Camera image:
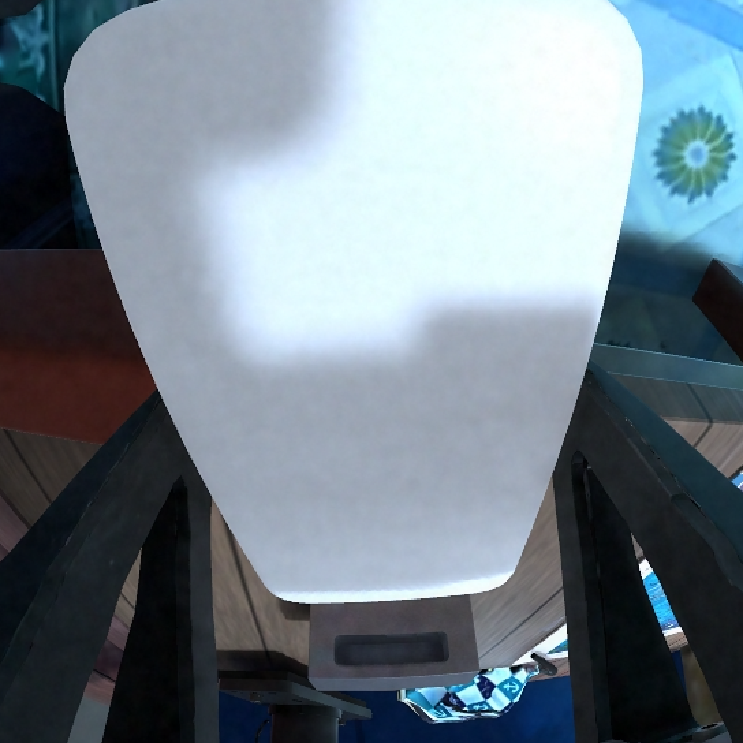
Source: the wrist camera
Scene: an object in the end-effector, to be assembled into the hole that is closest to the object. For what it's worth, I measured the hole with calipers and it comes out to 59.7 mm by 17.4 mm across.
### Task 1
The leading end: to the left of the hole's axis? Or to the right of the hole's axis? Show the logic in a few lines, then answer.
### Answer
Leading end at (390, 574), hole at (391, 649)
Gap along the axis ≈ 137.3 mm
Pushed straight in, it lands at (384, 678)
Its miss has a component of 7.2 px to the left
Scale that way ≈ 1.96 px/mm
Offset = 7.2 / 1.96 = 3.7 mm
Answer: left

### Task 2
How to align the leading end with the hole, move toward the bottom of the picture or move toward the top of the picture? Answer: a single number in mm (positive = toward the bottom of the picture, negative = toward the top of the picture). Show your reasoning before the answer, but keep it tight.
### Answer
Leading end at (390, 574), hole at (391, 649)
Gap along the axis ≈ 137.3 mm
Pushed straight in, it lands at (384, 678)
Its miss has a component of 28.7 px toward the bottom of the picture
Scale that way ≈ 1.79 px/mm
Offset = 28.7 / 1.79 = 16.0 mm
Answer: -16.0

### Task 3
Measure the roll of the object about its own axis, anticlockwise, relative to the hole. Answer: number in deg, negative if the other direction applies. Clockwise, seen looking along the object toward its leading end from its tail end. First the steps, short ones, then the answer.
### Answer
Across its leading end, its midline runs from (291, 577) to (488, 565)
Matched to the hole, that would run from (291, 576) to (488, 566)
So it's rolled about 0°
Answer: 0

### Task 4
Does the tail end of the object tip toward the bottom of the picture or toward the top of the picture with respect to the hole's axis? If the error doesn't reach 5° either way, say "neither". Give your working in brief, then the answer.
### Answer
Leading end at (390, 574)
50 mm back along its center line: (380, 450)
If it were straight, that would be at (396, 450)
The difference has a component of 0.4 px toward the top of the picture
At about 4.69 px/mm, that's 0.4 / 4.69 = 0.1 mm
Its tail end leans asin(0.1 / 50) = 0° that way
Answer: neither

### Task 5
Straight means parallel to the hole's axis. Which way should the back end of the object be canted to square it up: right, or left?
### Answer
It should be canted right.

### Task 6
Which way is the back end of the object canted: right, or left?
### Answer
It's canted left.
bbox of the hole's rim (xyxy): [333, 631, 450, 665]
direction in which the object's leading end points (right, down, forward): [0.03, 0.74, 0.67]
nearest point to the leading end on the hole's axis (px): (403, 521)
